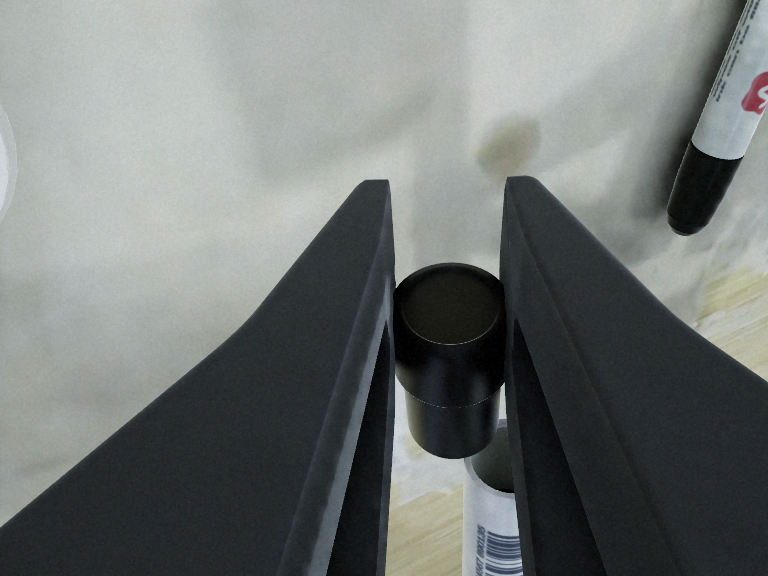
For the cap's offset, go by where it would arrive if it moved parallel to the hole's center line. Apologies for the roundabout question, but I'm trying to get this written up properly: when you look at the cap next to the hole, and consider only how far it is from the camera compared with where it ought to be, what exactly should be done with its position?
Move it farther from the camera
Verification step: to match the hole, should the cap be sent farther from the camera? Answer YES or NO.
YES
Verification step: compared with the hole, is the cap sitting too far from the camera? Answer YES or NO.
NO
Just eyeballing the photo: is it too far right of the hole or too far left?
It's too far left.
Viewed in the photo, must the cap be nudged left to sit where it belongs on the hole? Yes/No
No
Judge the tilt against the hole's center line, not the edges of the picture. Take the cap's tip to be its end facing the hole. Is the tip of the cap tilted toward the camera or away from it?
away
